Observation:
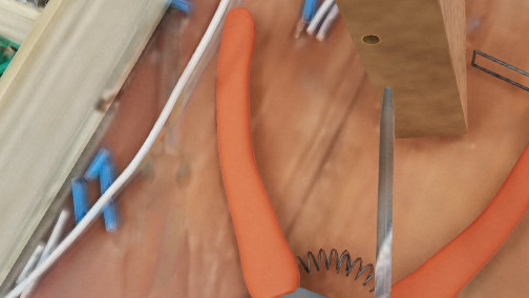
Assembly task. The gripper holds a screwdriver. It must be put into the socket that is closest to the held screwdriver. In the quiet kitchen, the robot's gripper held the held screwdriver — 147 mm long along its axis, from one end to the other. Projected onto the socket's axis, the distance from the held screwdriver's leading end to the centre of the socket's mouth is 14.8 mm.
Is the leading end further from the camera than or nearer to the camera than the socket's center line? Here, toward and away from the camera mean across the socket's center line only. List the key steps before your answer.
Leading end at (388, 88), socket at (371, 39)
Gap along the axis ≈ 14.8 mm
Pushed straight in, it lands at (388, 45)
Its miss has a component of 5.6 px further from the camera
Scale that way ≈ 1.8 px/mm
Offset = 5.6 / 1.8 = 3.1 mm
Final answer: Further
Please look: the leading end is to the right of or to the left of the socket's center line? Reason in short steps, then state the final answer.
Leading end at (388, 88), socket at (371, 39)
Gap along the axis ≈ 14.8 mm
Pushed straight in, it lands at (388, 45)
Its miss has a component of 17.7 px to the right
Scale that way ≈ 3.29 px/mm
Offset = 17.7 / 3.29 = 5.4 mm
Final answer: Right
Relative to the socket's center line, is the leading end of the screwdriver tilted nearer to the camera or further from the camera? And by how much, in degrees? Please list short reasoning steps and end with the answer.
Leading end at (388, 88)
50 mm back along its center line: (385, 247)
If it were straight, that would be at (385, 249)
The difference has a component of 1.3 px nearer to the camera
At about 0.99 px/mm, that's 1.3 / 0.99 = 1.3 mm
Its tail end leans asin(1.3 / 50) = 1° that way, so its leading end points further from the camera
Final answer: Further, 1°
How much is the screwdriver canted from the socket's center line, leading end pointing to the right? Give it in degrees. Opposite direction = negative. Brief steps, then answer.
Leading end at (388, 88)
50 mm back along its center line: (385, 247)
If it were straight, that would be at (385, 249)
The difference has a component of 0.2 px to the left
At about 3.6 px/mm, that's 0.2 / 3.6 = 0.1 mm
Its tail end leans asin(0.1 / 50) = 0° that way
Final answer: 0
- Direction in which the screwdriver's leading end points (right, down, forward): [0.02, -0.94, 0.33]
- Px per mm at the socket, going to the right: 3.3
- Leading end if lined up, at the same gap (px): (370, 83)
